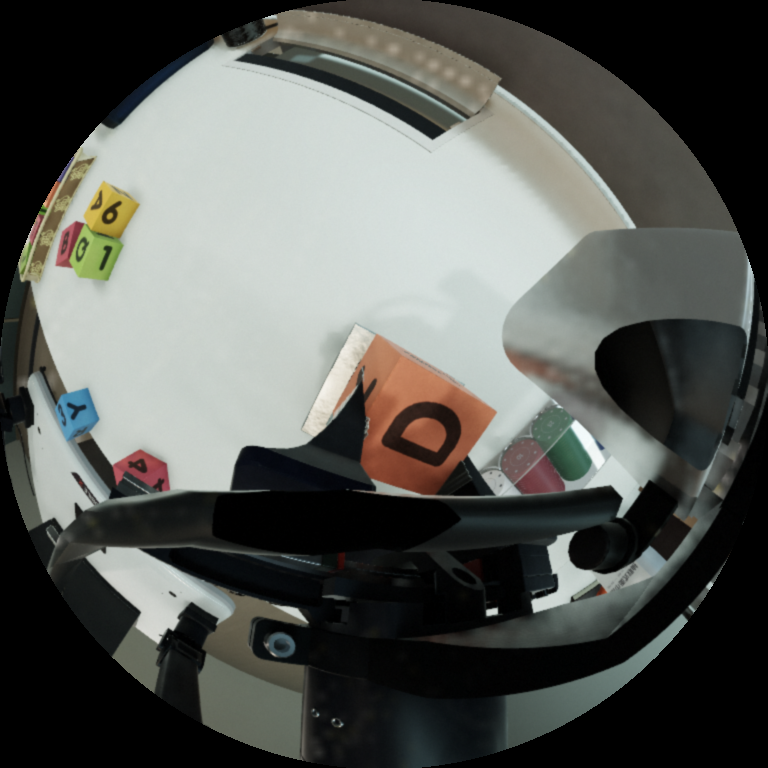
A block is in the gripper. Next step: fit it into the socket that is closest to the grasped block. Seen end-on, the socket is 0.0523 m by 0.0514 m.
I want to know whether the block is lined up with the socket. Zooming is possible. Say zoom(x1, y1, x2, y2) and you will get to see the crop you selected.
zoom(260, 250, 500, 490)
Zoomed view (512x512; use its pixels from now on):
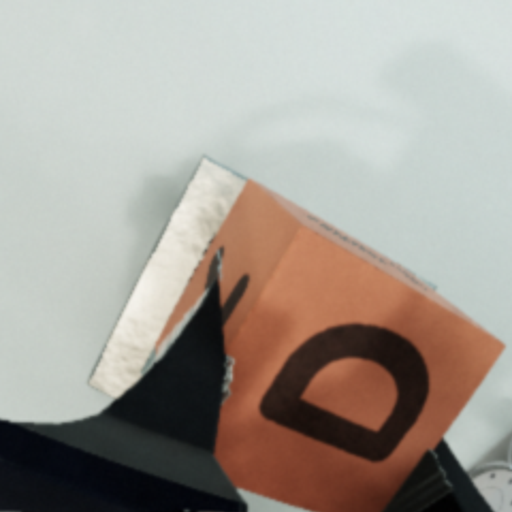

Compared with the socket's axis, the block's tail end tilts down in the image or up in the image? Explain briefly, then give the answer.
Leading end at (283, 305)
50 mm back along its center line: (343, 402)
If it were straight, that would be at (300, 365)
The difference has a component of 41.4 px down in the image
At about 5.18 px/mm, that's 41.4 / 5.18 = 8.0 mm
Its tail end leans asin(8.0 / 50) = 9° that way, so its leading end points up in the image
Final answer: Down

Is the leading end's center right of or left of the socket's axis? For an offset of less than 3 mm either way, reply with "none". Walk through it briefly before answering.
Leading end at (283, 305), socket at (251, 343)
Gap along the axis ≈ 22.6 mm
Pushed straight in, it lands at (278, 289)
Its miss has a component of 26.7 px right
Scale that way ≈ 3.29 px/mm
Offset = 26.7 / 3.29 = 8.1 mm
Final answer: Right

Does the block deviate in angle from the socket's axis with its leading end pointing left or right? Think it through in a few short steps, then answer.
Leading end at (283, 305)
50 mm back along its center line: (343, 402)
If it were straight, that would be at (300, 365)
The difference has a component of 45.2 px right
At about 5.49 px/mm, that's 45.2 / 5.49 = 8.2 mm
Its tail end leans asin(8.2 / 50) = 9° that way, so its leading end points left
Final answer: Left

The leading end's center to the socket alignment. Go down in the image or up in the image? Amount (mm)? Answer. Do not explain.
Down, 17.0 mm

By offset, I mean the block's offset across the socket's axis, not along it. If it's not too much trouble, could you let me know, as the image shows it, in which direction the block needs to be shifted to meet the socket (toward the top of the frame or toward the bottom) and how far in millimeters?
Toward the bottom of the frame, 17.0 mm
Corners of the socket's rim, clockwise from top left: (216, 229), (366, 311), (284, 446), (139, 373)
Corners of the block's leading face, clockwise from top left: (248, 177), (404, 268), (311, 411), (154, 343)
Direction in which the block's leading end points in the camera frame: [-0.19, -0.33, 0.92]
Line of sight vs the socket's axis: 16 degrees
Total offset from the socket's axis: 18.8 mm
